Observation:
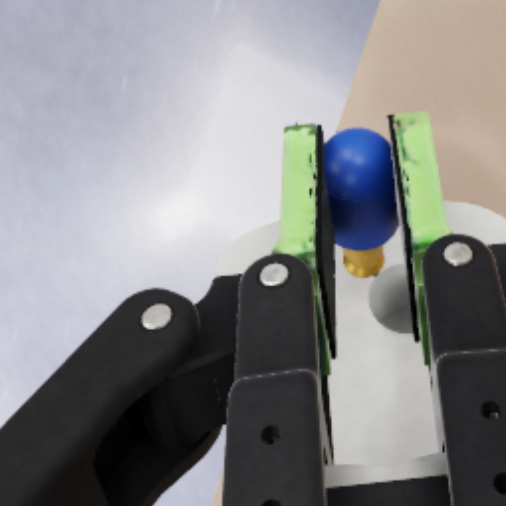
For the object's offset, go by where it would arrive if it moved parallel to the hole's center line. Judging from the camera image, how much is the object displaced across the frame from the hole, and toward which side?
10.4 mm toward the left
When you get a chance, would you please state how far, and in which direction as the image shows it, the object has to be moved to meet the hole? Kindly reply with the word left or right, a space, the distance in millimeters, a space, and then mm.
right 10.4 mm
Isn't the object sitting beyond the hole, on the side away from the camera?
No
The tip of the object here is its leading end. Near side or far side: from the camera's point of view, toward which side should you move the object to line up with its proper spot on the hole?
Far side
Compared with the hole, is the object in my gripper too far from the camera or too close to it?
It's too close to the camera.
